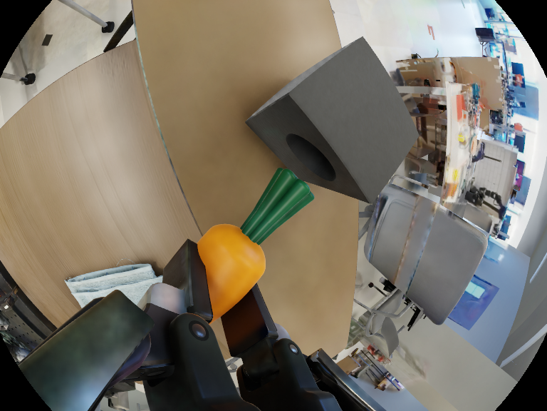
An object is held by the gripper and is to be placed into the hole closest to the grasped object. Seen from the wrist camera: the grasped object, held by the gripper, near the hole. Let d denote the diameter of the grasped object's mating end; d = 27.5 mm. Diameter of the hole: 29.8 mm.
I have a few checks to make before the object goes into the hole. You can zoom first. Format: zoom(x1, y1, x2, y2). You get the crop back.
zoom(110, 90, 370, 350)
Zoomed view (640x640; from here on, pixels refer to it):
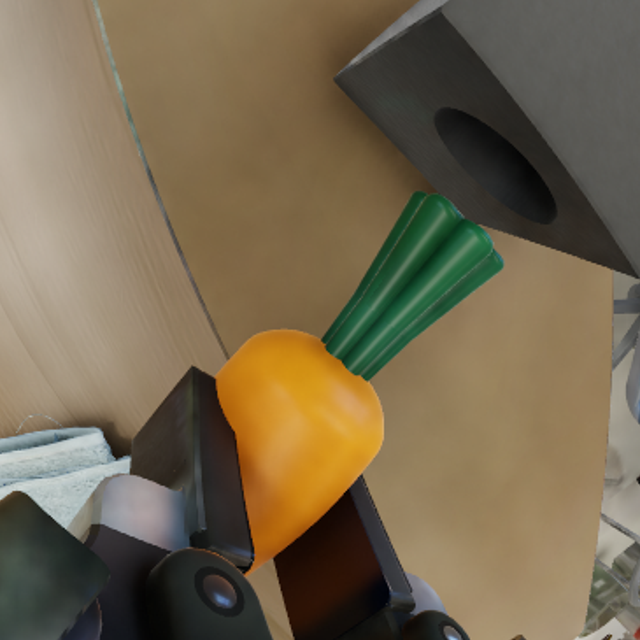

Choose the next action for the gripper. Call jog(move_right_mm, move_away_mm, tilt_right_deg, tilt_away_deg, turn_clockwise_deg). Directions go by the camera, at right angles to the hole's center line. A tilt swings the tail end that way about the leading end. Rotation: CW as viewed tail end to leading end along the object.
jog(-2.8, 3.6, -2, 0, 0)

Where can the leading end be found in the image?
(464, 222)

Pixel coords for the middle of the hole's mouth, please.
(493, 167)

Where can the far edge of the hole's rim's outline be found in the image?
(479, 184)

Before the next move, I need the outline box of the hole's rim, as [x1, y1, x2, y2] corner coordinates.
[433, 107, 557, 224]

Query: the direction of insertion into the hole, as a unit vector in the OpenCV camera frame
[0.68, -0.73, 0.04]

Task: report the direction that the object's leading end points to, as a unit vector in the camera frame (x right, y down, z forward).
[0.66, -0.75, 0.04]

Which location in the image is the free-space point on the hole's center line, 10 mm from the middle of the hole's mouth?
(457, 206)

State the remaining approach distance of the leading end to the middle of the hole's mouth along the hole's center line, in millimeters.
12.1 mm

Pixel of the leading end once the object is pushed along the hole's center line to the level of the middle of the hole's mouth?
(509, 174)

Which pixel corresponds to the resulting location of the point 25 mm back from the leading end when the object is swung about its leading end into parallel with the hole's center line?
(365, 329)

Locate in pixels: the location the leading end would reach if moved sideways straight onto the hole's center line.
(449, 214)
